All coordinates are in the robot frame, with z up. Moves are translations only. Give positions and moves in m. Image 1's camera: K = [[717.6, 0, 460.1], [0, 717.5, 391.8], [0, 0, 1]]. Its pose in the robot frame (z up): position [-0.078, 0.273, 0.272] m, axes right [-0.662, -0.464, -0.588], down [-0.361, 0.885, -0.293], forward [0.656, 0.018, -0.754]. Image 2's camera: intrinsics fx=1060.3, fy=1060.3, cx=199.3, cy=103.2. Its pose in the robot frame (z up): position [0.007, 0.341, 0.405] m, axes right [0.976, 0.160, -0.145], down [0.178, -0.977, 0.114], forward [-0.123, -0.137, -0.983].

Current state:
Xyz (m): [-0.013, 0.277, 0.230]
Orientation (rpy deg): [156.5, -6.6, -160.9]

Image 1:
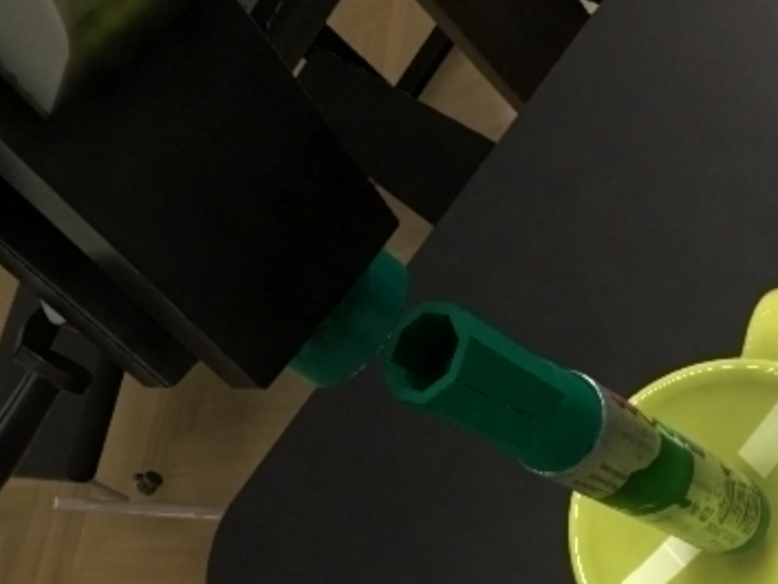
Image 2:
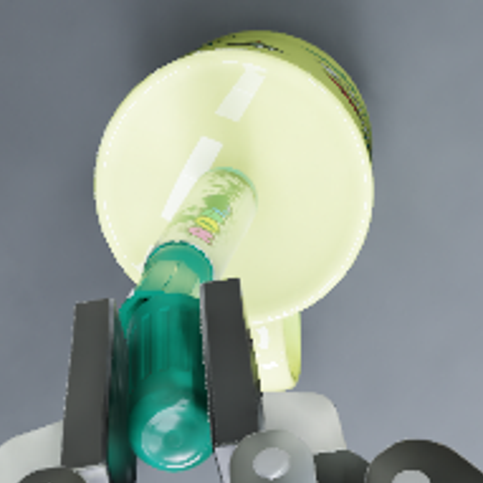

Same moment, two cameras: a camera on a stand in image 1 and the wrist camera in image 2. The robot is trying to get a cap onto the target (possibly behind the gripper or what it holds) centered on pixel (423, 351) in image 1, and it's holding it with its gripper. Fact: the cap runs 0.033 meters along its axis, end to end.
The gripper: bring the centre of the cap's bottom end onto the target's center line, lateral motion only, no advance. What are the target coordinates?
[-0.019, 0.276, 0.230]
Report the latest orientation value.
[156.5, -6.6, -160.9]
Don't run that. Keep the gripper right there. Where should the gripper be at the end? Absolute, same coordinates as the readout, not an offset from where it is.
[-0.013, 0.277, 0.230]
